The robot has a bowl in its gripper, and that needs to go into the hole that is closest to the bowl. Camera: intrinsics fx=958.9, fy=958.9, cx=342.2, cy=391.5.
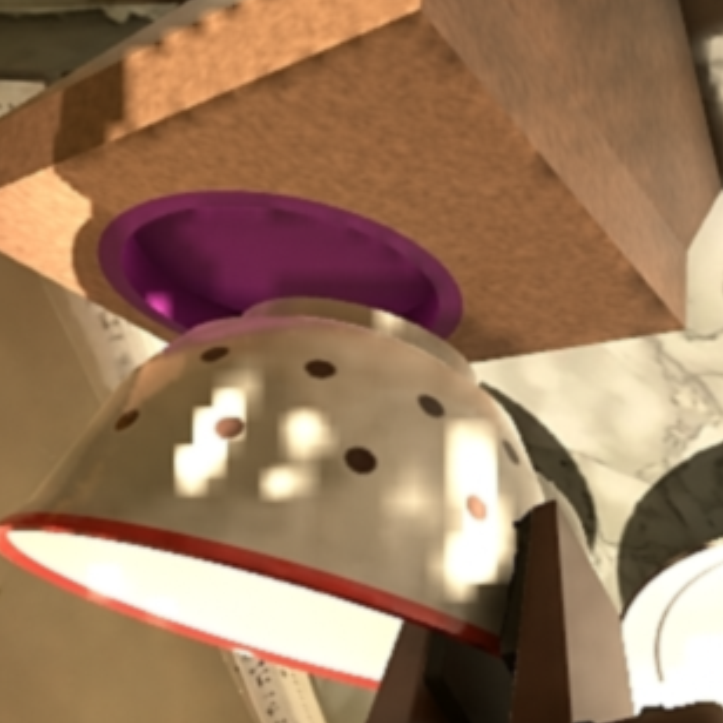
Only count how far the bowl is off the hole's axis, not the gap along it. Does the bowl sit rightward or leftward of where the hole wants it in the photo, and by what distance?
Rightward, 19.6 mm
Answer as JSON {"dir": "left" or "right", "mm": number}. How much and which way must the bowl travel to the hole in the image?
{"dir": "left", "mm": 19.6}
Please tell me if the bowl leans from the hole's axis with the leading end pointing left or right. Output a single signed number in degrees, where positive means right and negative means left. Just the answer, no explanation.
7.5
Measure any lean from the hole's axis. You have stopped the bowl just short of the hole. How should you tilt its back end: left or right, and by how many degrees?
Right, 7.5°
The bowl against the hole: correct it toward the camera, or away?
away
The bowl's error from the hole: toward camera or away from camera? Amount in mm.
Toward camera, 14.1 mm.
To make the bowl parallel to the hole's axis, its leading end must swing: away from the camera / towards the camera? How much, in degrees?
towards, 0.7°
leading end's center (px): (356, 362)
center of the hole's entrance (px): (280, 293)
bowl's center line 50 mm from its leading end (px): (292, 583)
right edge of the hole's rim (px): (436, 319)
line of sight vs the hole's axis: 63.9°
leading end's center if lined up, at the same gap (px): (266, 371)
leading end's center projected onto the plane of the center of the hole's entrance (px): (368, 280)
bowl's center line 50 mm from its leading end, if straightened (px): (323, 591)
